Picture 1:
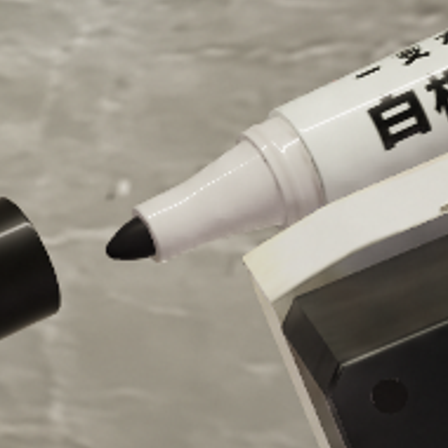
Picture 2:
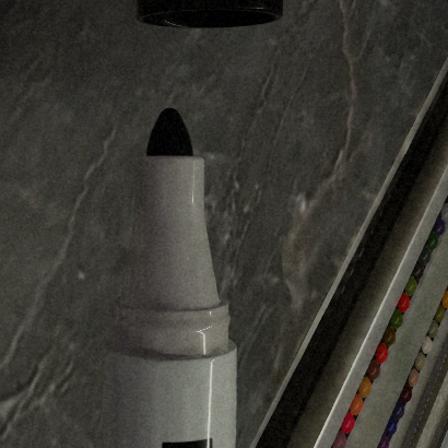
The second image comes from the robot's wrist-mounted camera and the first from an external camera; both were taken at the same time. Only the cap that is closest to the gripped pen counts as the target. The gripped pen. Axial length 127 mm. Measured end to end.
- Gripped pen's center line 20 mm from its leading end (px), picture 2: (169, 307)
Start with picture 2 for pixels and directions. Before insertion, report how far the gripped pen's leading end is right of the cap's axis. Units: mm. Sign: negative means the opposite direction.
-4
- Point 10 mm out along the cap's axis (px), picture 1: (107, 217)
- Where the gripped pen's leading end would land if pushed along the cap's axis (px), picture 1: (40, 285)
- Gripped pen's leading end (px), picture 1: (106, 253)
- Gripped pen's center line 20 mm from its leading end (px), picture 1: (267, 180)
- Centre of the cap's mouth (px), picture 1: (28, 255)
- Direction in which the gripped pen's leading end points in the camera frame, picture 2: [0.00, -1.00, -0.10]
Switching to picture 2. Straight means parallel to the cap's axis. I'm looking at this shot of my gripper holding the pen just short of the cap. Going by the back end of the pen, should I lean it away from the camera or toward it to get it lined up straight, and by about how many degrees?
Away from the camera, 4.2°
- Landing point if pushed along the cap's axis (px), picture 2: (170, 20)
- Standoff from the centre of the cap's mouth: 8 mm
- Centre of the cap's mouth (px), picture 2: (208, 19)
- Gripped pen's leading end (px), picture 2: (169, 107)
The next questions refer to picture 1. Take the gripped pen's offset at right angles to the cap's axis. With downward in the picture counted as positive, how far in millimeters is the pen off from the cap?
+4 mm
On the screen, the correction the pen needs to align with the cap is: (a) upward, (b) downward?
(a) upward
